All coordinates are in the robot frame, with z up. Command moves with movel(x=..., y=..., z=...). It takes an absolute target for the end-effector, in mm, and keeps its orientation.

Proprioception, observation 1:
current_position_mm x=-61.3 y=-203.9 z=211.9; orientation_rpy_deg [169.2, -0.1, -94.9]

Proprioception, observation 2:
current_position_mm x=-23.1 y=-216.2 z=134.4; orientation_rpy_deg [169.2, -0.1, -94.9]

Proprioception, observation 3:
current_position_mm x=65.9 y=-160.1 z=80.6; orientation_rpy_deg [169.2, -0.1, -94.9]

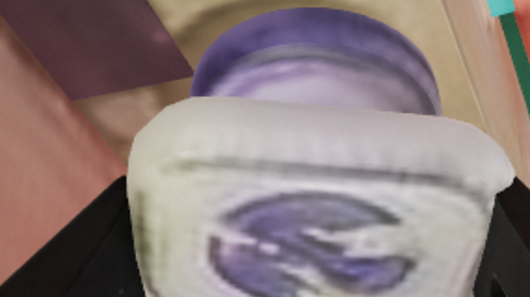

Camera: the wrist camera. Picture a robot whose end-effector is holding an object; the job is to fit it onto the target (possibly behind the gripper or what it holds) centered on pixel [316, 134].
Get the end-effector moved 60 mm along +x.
movel(x=125.9, y=-160.1, z=80.6)
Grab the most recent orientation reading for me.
[169.2, -0.1, -94.9]
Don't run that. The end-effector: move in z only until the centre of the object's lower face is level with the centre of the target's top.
movel(x=65.9, y=-160.1, z=73.5)
